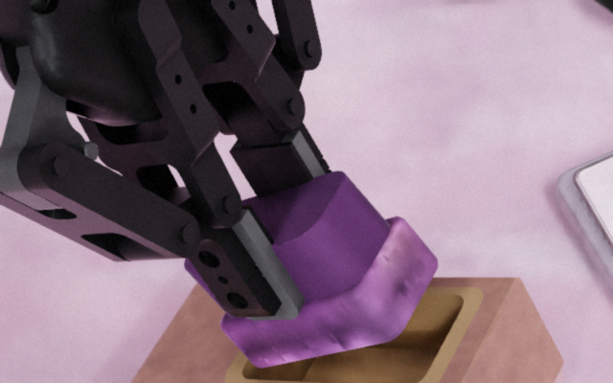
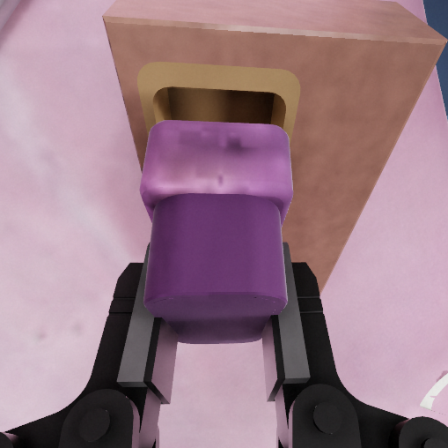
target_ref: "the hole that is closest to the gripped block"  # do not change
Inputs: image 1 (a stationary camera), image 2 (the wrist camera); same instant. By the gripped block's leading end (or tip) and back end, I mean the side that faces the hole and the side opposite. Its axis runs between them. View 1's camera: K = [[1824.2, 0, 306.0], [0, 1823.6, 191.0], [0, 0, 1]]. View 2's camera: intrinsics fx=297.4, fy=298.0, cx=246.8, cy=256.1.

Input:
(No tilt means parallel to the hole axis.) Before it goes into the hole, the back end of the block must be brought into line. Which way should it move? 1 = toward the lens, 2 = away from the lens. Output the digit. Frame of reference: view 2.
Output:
1
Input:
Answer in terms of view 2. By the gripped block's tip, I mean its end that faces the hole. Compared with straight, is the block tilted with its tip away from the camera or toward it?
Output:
It's tilted with its tip toward the camera.
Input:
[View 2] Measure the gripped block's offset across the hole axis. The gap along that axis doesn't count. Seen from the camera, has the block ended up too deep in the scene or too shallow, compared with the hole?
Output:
Too shallow
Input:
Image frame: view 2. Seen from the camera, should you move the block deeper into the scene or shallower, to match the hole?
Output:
Deeper
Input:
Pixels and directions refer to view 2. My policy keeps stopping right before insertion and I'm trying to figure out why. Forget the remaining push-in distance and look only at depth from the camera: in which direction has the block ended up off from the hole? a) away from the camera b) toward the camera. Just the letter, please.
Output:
b
